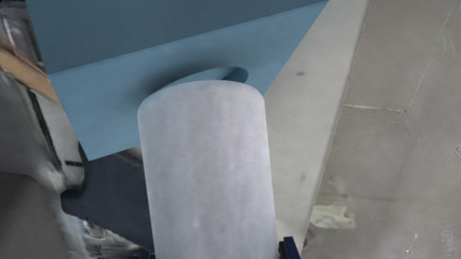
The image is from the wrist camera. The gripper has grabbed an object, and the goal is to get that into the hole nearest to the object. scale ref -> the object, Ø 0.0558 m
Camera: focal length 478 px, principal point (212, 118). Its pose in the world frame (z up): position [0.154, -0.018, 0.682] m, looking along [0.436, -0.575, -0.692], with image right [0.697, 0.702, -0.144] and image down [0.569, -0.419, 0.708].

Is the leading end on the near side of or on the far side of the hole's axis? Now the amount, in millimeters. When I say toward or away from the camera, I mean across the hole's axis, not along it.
24 mm to the near side

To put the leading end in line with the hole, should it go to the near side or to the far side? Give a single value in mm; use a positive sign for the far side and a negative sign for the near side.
+24

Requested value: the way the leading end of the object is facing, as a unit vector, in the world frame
[-0.47, 0.13, -0.87]

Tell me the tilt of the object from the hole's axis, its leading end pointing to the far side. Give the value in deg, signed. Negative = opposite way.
+5

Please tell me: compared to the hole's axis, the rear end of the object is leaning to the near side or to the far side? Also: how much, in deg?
5 degrees to the near side

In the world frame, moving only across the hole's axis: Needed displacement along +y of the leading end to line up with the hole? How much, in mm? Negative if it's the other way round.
-16

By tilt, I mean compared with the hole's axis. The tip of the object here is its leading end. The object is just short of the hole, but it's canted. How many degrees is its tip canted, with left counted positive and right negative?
-13°

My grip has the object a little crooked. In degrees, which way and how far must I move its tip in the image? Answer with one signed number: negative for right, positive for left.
13°

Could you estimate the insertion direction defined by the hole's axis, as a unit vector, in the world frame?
[-0.65, 0.00, -0.76]

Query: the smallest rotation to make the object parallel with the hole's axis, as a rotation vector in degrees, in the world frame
[-6, 12, 5]
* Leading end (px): (200, 101)
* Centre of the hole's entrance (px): (194, 94)
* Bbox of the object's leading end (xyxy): [140, 76, 259, 121]
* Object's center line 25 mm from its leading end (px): (206, 156)
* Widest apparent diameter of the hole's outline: 117 px
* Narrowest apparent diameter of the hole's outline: 35 px
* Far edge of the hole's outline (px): (199, 109)
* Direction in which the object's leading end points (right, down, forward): [-0.11, -0.94, 0.32]
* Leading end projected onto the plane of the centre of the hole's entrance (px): (191, 78)
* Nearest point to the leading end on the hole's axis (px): (202, 115)
